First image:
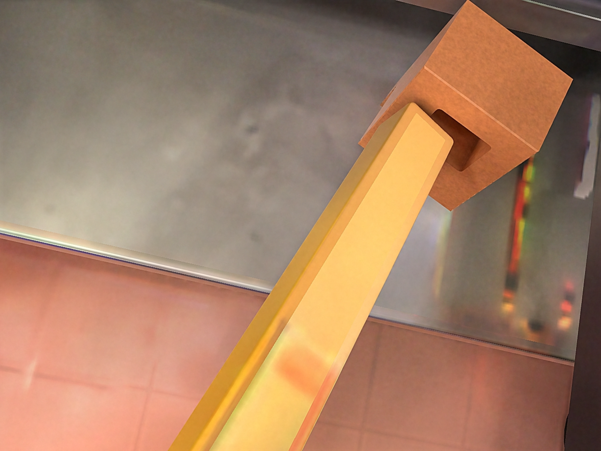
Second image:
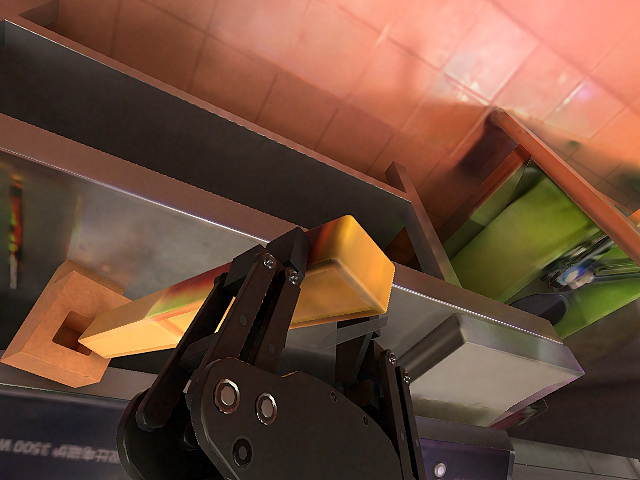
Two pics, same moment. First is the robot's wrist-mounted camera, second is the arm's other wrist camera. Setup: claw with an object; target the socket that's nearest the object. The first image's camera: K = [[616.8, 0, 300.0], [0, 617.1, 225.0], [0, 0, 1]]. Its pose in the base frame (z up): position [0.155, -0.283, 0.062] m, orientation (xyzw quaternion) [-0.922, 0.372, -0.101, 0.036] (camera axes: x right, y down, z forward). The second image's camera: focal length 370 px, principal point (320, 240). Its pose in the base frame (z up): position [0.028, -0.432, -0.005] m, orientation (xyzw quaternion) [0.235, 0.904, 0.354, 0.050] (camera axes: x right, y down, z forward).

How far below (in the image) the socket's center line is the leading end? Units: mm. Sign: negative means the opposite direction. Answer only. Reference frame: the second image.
8.5

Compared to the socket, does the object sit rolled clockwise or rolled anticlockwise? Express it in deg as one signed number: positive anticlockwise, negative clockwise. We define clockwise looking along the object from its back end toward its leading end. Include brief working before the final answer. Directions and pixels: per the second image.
Across its leading end, its midline runs from (87, 327) to (115, 345)
Matched to the socket, that would run from (85, 329) to (117, 343)
So it's rolled about 9° clockwise
Answer: -9

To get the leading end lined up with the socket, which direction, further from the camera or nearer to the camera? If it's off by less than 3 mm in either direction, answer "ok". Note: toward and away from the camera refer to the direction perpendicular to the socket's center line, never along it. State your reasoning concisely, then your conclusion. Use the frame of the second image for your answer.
The second image: leading end at (101, 336), socket at (79, 333)
The first image: leading end at (417, 131), socket at (450, 141)
Let g be the gap along the axis, d the offset away from the second image's camera, and s the offset downward in the second image
s ≈ 8.5 mm
In the second image it looks 11.4 mm out along the axis: 0.38 g + 0.93 d - 0.03 s = 11.4
In the first image it looks 2.6 mm out along the axis: 0.76 g + 0.38 d - 0.52 s = 2.6
Solving: g = 3.7 mm, d = 11.0 mm
Answer: Nearer

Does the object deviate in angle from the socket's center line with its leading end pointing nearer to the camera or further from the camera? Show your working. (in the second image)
If it were straight, the object would be seen about 24° from end-on
It's seen about 21° from end-on
Its back end leans 24 - 21 = 3° nearer to the camera, so its leading end points further from the camera
Answer: Further

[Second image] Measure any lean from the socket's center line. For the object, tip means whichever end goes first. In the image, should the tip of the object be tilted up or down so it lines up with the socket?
down

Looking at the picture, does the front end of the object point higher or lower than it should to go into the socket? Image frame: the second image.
higher

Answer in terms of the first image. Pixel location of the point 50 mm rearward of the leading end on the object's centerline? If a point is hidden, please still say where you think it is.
(367, 217)

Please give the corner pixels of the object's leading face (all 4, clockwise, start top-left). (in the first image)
(379, 123), (412, 98), (456, 138), (420, 160)

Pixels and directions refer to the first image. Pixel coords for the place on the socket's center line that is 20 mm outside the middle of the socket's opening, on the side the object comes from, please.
(430, 175)

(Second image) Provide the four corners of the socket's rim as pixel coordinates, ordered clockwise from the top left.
(70, 310), (105, 326), (89, 356), (50, 341)

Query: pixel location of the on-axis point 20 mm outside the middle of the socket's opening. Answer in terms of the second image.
(91, 328)

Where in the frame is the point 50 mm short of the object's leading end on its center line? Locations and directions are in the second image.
(132, 328)

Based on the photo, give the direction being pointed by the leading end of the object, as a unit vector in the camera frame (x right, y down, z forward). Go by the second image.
[-0.75, 0.27, 0.60]

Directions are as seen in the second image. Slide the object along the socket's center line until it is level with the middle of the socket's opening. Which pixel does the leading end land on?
(99, 337)

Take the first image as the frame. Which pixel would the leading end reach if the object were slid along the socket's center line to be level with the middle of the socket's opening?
(420, 125)

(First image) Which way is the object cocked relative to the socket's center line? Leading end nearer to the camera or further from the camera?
Further
